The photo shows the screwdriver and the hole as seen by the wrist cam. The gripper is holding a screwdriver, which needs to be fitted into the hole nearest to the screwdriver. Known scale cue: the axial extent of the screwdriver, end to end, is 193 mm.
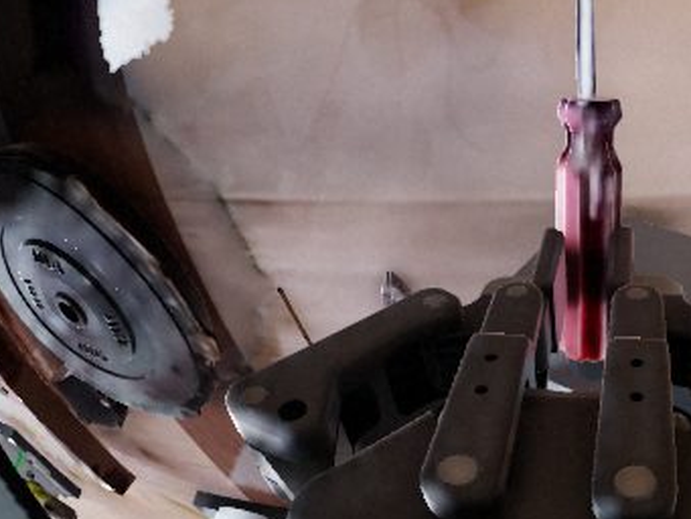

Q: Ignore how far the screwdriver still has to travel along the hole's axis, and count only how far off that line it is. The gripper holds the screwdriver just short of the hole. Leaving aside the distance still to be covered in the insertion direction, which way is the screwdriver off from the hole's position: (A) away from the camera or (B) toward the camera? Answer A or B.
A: B
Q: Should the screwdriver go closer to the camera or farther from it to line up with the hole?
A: Farther
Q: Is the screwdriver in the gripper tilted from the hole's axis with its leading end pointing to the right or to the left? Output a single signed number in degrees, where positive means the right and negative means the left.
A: -3
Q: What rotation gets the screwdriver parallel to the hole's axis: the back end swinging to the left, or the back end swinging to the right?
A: left
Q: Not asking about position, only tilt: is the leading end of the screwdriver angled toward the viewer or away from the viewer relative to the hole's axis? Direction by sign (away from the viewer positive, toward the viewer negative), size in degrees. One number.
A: -19
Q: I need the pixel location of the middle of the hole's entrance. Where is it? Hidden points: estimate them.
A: [597, 356]
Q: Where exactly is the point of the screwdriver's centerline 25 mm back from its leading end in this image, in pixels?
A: [587, 285]
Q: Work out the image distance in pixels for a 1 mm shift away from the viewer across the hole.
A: 2.1
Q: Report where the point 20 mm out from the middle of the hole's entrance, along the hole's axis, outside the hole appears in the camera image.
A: [596, 320]
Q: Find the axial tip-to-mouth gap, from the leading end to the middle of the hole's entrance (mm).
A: 14.4
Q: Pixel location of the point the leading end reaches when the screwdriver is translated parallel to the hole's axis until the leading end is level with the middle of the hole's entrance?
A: [589, 375]
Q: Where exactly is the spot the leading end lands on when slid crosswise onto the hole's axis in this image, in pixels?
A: [596, 331]
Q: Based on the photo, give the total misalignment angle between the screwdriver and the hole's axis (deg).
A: 19
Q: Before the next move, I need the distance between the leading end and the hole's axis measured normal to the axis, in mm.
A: 9.4
